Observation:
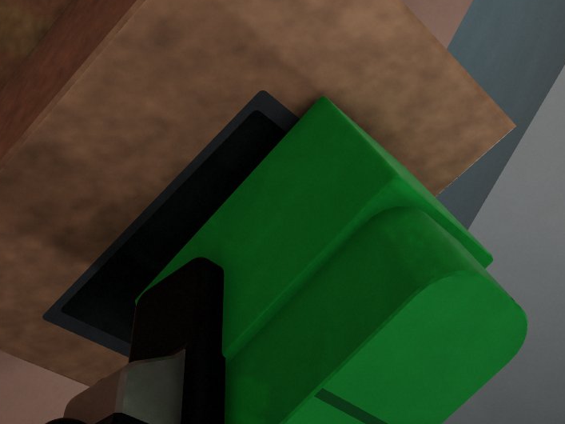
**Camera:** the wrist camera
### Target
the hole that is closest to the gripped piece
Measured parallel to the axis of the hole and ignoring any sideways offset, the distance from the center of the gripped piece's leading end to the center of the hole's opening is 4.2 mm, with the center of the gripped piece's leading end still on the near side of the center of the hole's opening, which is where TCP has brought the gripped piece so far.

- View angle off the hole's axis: 41°
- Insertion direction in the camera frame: [-0.22, -0.56, 0.79]
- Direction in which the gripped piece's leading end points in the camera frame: [-0.28, -0.48, 0.83]
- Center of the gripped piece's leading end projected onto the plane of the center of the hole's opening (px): [269, 224]

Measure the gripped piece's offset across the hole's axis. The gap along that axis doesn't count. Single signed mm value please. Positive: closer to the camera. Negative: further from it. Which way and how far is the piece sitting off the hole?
3

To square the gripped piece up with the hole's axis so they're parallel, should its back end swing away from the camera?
Yes

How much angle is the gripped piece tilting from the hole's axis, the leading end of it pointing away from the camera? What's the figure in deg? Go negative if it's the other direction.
4
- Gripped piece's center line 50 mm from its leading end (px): [356, 392]

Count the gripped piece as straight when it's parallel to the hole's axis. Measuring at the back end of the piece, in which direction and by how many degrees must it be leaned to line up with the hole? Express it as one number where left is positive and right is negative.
+4°
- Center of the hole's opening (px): [211, 252]
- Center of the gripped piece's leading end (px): [273, 235]
